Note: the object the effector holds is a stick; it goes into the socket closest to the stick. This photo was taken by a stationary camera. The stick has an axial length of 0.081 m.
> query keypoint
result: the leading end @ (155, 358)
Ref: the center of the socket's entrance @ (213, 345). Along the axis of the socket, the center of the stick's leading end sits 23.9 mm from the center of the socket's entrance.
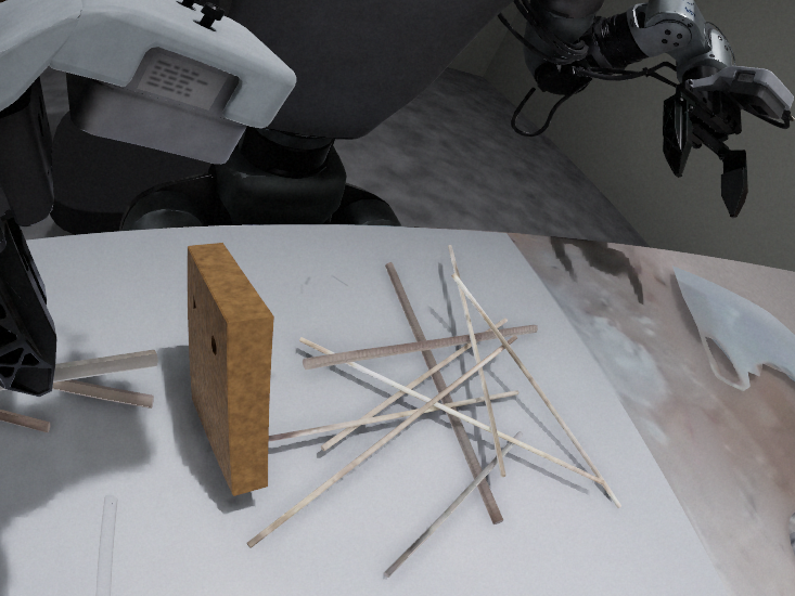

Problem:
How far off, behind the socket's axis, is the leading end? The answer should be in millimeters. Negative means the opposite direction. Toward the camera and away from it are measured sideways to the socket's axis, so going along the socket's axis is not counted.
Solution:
1.1
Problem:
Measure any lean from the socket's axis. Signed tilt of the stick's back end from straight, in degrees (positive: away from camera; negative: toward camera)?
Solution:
-12.3°
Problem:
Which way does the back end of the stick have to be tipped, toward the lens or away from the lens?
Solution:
Away from the lens
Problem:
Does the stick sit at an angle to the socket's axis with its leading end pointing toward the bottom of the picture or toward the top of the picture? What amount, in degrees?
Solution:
2.5 degrees down
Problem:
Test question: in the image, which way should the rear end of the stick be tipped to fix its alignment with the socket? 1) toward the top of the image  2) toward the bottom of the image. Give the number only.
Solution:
2
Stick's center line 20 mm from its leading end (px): (106, 365)
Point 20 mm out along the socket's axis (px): (164, 354)
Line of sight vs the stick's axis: 72.3 degrees
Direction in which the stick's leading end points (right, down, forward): [0.65, -0.14, 0.75]
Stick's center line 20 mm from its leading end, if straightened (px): (105, 368)
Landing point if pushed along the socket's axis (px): (213, 348)
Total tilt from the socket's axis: 12.6 degrees
